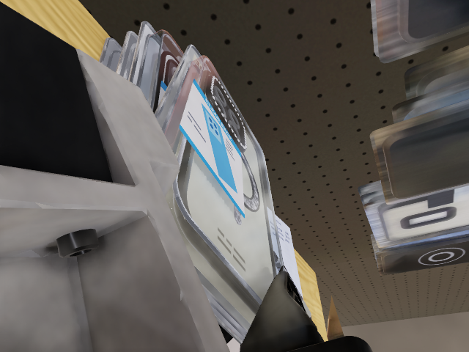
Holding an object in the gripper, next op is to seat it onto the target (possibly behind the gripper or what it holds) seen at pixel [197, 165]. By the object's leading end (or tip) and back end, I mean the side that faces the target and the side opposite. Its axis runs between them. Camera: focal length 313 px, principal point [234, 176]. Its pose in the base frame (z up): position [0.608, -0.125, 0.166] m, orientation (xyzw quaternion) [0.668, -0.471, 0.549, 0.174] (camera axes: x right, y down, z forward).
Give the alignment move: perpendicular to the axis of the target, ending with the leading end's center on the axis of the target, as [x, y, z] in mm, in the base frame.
[0.9, 0.9, 0.0]

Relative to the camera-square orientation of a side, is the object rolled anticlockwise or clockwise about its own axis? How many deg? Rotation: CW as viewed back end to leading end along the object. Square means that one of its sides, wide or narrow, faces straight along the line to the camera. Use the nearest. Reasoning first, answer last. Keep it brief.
Across its leading end, its midline runs from [168, 83] to [260, 217]
Square to the camera, that would run from [181, 78] to [258, 237]
So it's rolled about 27° anticlockwise
Answer: 27° anticlockwise

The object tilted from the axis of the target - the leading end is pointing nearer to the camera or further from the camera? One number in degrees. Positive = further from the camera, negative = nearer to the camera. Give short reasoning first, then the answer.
If it were straight, the object would be seen about 69° from end-on
It's seen about 74° from end-on
Its back end leans 74 - 69 = 5° further from the camera, so its leading end points nearer to the camera
Answer: -5

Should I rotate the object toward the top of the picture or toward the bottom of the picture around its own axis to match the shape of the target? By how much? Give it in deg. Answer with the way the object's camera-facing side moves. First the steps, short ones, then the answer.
Across its leading end, its midline runs from [168, 83] to [260, 217]
Matched to the target, that would run from [166, 100] to [256, 198]
So it's rolled about 19° toward the top of the picture
Answer: 19° down

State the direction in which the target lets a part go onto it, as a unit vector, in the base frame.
[0.00, 0.00, -1.00]

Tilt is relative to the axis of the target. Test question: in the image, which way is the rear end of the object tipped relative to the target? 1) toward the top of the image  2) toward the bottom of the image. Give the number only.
1

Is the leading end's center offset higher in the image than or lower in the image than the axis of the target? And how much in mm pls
1.3 mm lower
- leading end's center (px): [220, 159]
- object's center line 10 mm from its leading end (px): [235, 152]
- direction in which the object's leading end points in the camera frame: [-0.87, 0.41, 0.27]
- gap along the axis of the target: 16.0 mm
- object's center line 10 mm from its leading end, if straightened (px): [235, 154]
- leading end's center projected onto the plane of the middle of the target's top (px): [197, 167]
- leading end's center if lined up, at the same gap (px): [220, 157]
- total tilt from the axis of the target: 8°
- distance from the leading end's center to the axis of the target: 1.3 mm
